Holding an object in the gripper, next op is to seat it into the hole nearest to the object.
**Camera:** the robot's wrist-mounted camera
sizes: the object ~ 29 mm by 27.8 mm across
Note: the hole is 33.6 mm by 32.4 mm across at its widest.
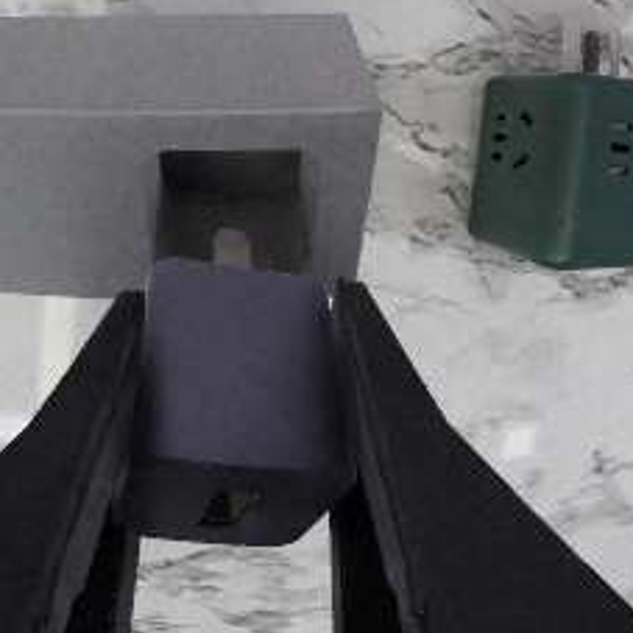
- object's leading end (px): [222, 256]
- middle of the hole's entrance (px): [232, 220]
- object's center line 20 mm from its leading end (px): [223, 344]
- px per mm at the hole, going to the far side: 3.8
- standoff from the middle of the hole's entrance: 8.9 mm
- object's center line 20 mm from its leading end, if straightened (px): [223, 344]
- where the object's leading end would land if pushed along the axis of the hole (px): [222, 222]
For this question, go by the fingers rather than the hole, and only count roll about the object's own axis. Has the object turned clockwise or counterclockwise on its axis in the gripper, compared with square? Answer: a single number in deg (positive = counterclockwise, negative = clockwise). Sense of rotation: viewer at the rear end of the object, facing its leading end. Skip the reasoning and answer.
-14.2
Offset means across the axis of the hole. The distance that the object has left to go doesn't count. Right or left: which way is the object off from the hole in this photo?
It's off to the left.
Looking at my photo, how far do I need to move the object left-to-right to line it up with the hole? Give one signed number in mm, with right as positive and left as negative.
+1.8 mm
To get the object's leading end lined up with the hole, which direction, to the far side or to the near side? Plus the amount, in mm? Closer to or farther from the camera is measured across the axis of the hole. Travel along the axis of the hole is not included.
0.6 mm to the near side
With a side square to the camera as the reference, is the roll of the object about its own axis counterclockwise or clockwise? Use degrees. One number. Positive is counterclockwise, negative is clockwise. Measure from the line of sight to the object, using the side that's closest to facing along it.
-14.4
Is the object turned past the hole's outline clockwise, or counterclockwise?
clockwise
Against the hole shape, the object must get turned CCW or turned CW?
CCW
